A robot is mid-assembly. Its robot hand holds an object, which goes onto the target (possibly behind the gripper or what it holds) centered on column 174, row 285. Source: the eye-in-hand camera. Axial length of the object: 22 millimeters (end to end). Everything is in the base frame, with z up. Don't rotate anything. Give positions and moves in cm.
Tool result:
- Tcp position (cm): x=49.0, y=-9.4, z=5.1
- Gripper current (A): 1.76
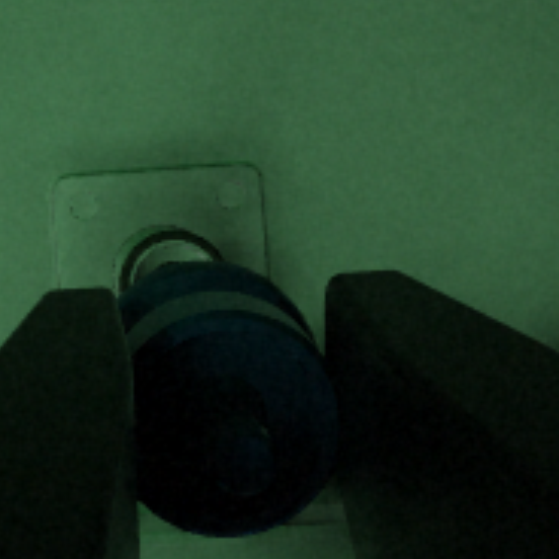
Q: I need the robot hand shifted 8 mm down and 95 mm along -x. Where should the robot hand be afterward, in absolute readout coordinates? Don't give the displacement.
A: x=39.5, y=-9.4, z=4.3
